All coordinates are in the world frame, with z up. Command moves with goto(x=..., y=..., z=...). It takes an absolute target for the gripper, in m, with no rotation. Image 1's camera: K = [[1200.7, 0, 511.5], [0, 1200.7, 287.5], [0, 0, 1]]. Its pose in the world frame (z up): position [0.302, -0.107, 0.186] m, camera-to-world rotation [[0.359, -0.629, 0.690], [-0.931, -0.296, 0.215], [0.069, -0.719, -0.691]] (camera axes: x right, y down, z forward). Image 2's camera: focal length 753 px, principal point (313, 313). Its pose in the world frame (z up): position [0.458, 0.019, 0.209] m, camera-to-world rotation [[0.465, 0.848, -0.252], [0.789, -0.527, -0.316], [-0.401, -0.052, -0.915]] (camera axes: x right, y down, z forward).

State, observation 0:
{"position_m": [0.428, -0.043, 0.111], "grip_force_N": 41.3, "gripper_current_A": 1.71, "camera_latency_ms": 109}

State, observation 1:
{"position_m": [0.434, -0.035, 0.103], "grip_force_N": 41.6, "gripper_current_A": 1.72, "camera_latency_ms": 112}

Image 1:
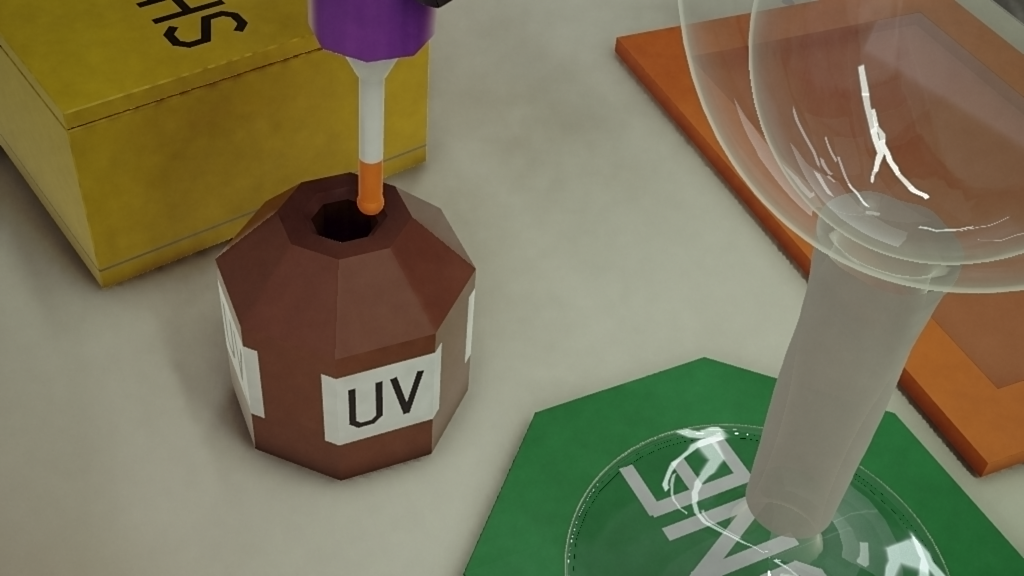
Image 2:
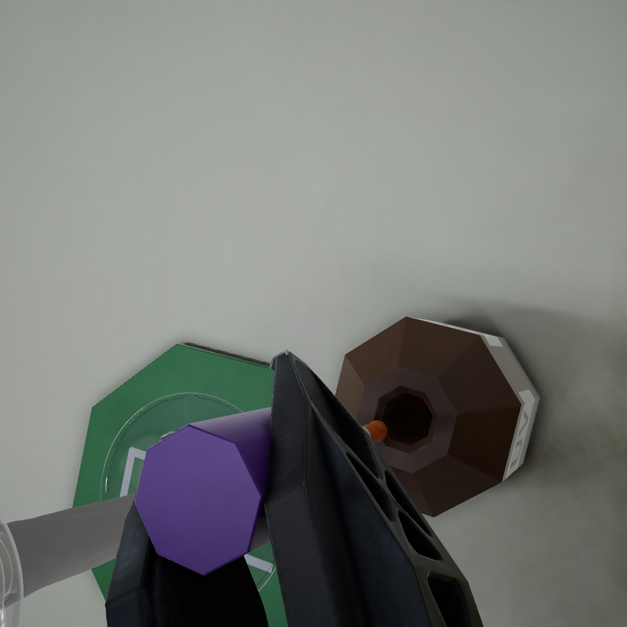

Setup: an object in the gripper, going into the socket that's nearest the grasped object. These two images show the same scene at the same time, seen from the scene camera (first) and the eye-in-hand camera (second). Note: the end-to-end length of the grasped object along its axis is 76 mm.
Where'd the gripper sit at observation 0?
[0.428, -0.043, 0.111]

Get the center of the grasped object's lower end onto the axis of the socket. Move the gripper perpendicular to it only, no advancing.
goto(x=0.435, y=-0.030, z=0.103)

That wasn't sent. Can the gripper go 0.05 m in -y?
goto(x=0.434, y=-0.085, z=0.103)
